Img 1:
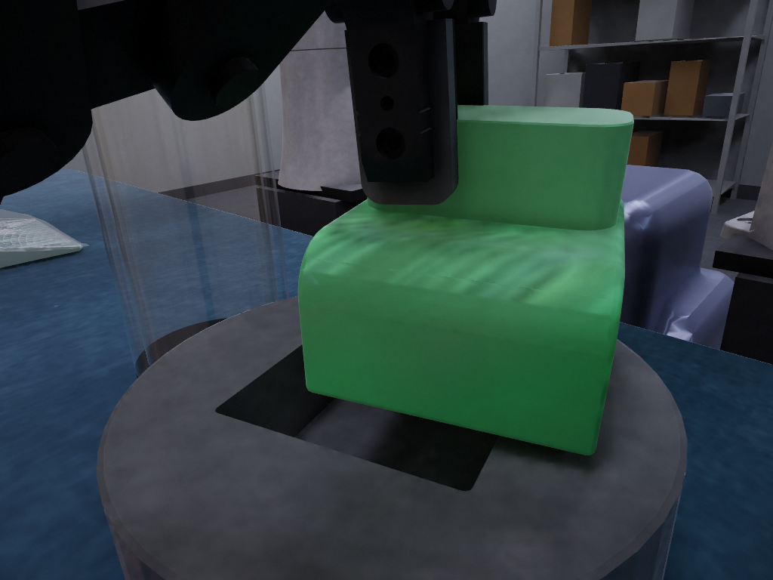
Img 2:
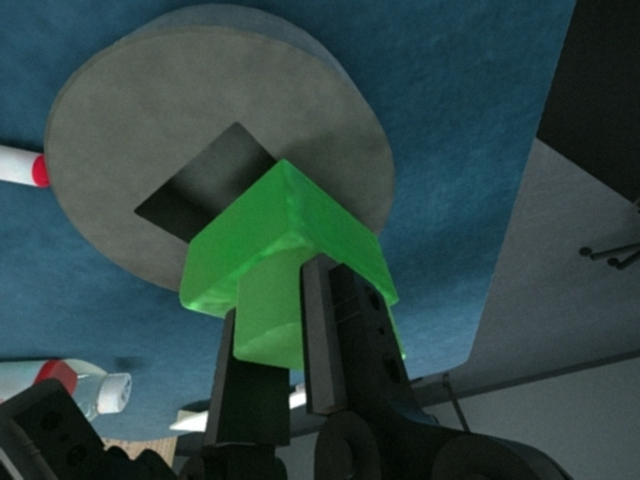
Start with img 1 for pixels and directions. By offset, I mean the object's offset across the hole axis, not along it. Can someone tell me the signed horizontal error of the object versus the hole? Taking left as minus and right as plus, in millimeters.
+21.1 mm
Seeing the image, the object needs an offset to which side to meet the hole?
The left
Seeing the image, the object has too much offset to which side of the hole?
The right
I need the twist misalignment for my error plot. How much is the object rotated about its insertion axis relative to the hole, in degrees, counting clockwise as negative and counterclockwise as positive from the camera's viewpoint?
6°
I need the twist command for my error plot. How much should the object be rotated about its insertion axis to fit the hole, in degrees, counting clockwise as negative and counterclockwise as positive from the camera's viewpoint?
-6°
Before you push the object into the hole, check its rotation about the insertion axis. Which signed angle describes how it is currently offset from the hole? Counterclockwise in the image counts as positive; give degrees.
+6°
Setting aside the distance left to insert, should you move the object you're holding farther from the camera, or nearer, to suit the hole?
Nearer
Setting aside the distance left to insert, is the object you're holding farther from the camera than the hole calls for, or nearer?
Farther
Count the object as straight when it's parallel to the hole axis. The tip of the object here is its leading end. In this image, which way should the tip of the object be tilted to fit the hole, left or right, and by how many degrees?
Right, 2 degrees
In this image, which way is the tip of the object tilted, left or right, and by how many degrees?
Left, 2 degrees
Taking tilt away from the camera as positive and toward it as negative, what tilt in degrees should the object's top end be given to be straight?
+3°
